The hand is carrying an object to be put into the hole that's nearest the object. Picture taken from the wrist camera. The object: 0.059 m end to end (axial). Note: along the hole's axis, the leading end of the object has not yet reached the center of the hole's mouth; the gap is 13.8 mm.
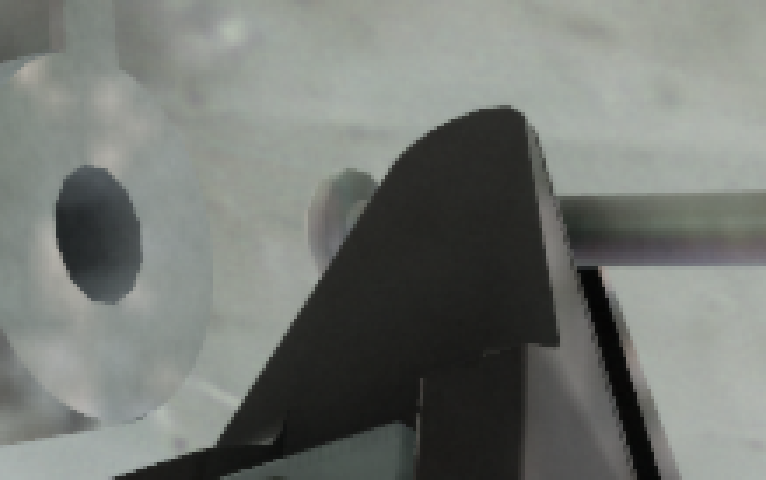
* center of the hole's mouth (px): [99, 234]
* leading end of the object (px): [325, 229]
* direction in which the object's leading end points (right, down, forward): [-0.73, 0.05, 0.68]
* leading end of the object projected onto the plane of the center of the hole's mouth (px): [136, 269]
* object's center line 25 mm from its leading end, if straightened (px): [720, 144]

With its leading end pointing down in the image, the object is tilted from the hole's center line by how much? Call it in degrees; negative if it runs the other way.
-8

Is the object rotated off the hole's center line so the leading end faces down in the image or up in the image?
up

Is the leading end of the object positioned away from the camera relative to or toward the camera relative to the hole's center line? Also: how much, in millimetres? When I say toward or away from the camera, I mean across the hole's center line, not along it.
away, 2.8 mm

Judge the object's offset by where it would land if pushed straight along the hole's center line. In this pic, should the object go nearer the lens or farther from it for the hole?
Nearer

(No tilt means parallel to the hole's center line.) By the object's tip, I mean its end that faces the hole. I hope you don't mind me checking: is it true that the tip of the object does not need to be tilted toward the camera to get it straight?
No

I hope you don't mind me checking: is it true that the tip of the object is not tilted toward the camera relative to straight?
Yes
